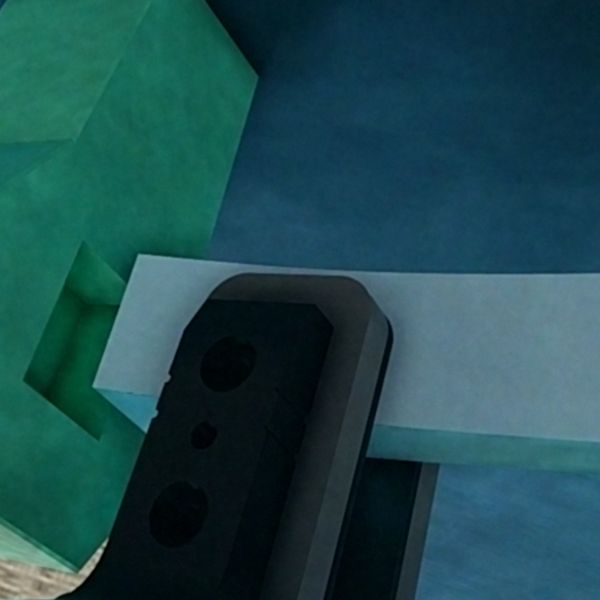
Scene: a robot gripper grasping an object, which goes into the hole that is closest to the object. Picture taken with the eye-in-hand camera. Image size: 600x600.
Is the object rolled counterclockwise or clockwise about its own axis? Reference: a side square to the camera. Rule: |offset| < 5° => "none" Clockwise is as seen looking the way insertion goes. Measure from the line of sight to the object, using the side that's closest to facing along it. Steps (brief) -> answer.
Across its leading end, its midline runs from (125, 415) to (167, 285)
Square to the camera, that would run from (144, 422) to (150, 275)
So it's rolled about 26° clockwise
Answer: Clockwise
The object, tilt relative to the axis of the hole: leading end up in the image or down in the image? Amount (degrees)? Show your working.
Leading end at (147, 348)
50 mm back along its center line: (521, 360)
If it were straight, that would be at (517, 374)
The difference has a component of 14.7 px up in the image
At about 9.47 px/mm, that's 14.7 / 9.47 = 1.6 mm
Its rear end leans asin(1.6 / 50) = 2° that way, so its leading end points down in the image
Answer: Down, 2°
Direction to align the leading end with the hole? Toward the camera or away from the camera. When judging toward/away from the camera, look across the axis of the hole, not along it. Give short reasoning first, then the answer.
Leading end at (147, 348), hole at (90, 340)
Gap along the axis ≈ 5.9 mm
Pushed straight in, it lands at (113, 345)
Its miss has a component of 22.6 px away from the camera
Scale that way ≈ 4.72 px/mm
Offset = 22.6 / 4.72 = 4.8 mm
Answer: Toward
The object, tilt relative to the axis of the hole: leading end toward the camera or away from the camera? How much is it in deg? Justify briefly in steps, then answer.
Leading end at (147, 348)
50 mm back along its center line: (521, 360)
If it were straight, that would be at (517, 374)
The difference has a component of 5.1 px away from the camera
At about 3.07 px/mm, that's 5.1 / 3.07 = 1.7 mm
Its rear end leans asin(1.7 / 50) = 2° that way, so its leading end points toward the camera
Answer: Toward, 2°
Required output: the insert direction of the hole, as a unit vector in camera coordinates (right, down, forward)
[-0.83, 0.07, 0.56]
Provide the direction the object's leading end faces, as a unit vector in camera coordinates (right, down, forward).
[-0.85, 0.10, 0.52]
